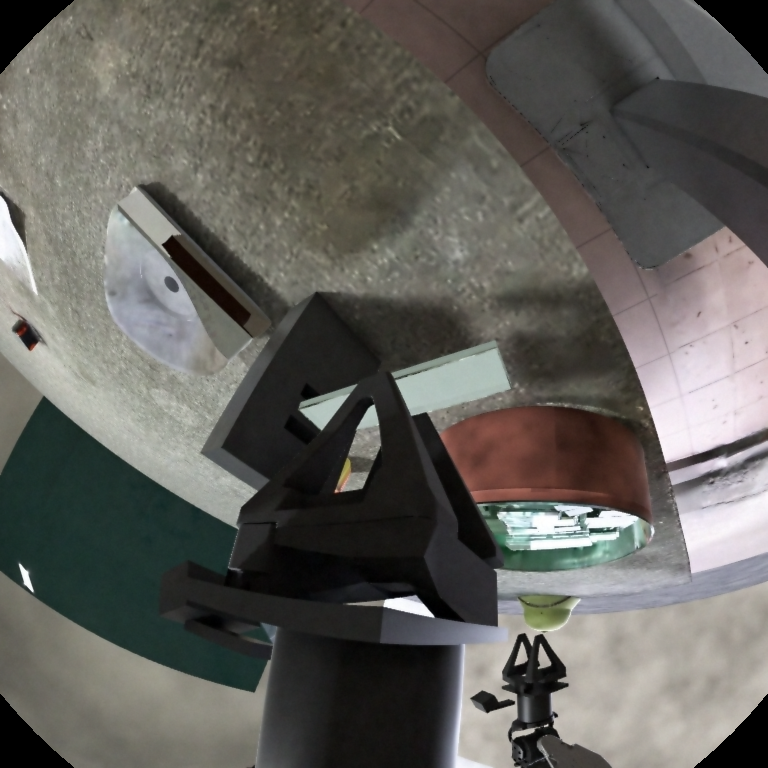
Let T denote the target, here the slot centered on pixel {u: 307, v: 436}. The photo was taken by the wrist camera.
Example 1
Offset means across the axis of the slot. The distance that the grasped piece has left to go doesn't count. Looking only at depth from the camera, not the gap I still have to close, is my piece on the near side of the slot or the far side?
It's on the far side.

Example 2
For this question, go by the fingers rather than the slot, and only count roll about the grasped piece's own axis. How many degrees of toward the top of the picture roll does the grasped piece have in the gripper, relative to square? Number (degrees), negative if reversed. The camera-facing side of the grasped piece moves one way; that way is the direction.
-1

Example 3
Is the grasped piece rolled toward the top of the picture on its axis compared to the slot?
No

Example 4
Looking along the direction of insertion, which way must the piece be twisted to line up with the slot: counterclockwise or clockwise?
clockwise

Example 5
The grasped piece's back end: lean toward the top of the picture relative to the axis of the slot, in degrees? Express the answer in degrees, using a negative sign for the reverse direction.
1

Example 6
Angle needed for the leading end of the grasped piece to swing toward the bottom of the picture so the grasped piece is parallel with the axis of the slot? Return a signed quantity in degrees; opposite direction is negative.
-1

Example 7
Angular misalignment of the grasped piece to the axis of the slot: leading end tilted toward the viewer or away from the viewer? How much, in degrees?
Toward, 13°
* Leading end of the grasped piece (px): [314, 420]
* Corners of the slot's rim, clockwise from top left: [290, 413], [329, 444], [324, 457], [283, 427]
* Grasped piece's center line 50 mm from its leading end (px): [402, 395]
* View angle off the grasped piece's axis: 53°
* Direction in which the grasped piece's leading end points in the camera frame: [-0.87, 0.27, 0.41]
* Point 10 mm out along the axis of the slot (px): [319, 434]
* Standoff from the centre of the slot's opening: 6 mm
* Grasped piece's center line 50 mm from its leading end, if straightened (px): [390, 400]
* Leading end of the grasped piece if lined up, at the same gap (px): [314, 435]
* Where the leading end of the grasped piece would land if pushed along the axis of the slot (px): [307, 422]
